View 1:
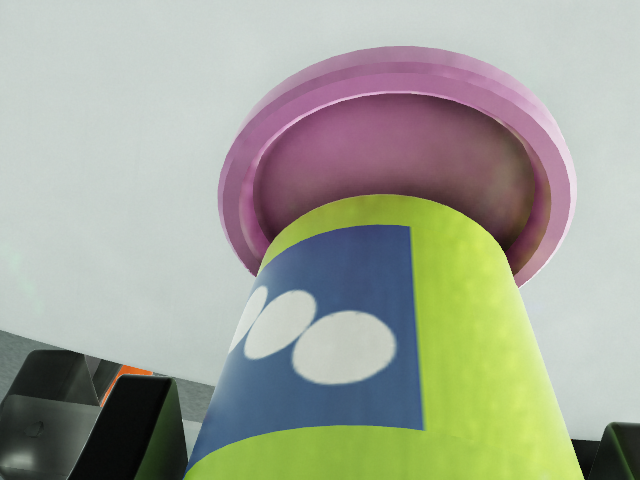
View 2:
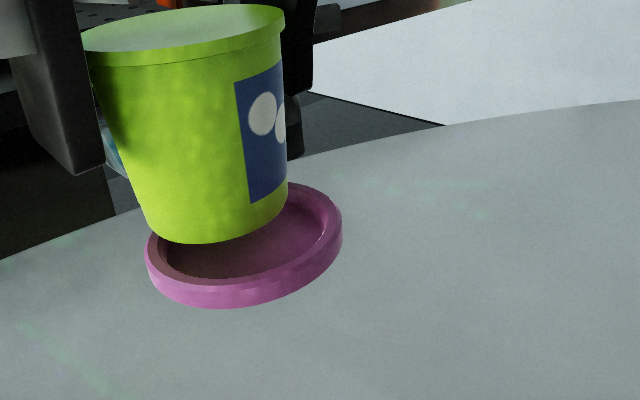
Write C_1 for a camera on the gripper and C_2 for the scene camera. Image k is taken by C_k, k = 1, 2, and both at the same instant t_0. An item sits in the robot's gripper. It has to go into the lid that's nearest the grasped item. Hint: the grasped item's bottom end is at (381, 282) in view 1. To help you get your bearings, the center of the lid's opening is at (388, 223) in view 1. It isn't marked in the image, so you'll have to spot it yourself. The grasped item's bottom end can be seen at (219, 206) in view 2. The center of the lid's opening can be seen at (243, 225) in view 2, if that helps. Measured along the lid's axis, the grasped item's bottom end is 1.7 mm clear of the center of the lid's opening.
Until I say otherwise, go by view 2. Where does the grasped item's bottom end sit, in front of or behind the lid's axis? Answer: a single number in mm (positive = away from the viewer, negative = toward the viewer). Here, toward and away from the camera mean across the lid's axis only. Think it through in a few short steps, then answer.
View 2: leading end at (219, 206), lid at (243, 225)
View 1: leading end at (381, 282), lid at (388, 223)
Let g be the gap along the axis, d the offset away from view 2's camera, and s the offset to the right in view 2
s ≈ -5.1 mm
In view 2 it looks 6.0 mm out along the axis: 0.87 g + 0.49 d + 0.01 s = 6.0
In view 1 it looks -0.6 mm across the axis (right is positive): -0.54 d - 0.84 s = -0.6
Solving: g = 1.9 mm, d = 9.0 mm
Answer: 9.0

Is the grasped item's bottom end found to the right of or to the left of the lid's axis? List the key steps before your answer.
Leading end at (219, 206), lid at (243, 225)
Gap along the axis ≈ 1.7 mm
Pushed straight in, it lands at (220, 212)
Its miss has a component of 20.3 px to the left
Scale that way ≈ 3.99 px/mm
Offset = 20.3 / 3.99 = 5.1 mm
Answer: left
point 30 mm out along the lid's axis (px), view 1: (379, 406)
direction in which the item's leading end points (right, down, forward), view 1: [0.12, -0.67, 0.73]
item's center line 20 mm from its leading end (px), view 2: (205, 134)
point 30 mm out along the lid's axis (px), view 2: (223, 109)
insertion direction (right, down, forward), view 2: [0.09, 0.88, 0.47]
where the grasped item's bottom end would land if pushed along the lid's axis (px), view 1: (382, 274)

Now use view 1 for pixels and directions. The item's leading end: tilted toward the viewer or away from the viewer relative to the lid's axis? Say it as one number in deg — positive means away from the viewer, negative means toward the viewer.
0

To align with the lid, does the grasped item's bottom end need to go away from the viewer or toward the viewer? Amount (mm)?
10.5 mm toward

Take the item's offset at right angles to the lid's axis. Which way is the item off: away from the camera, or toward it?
away
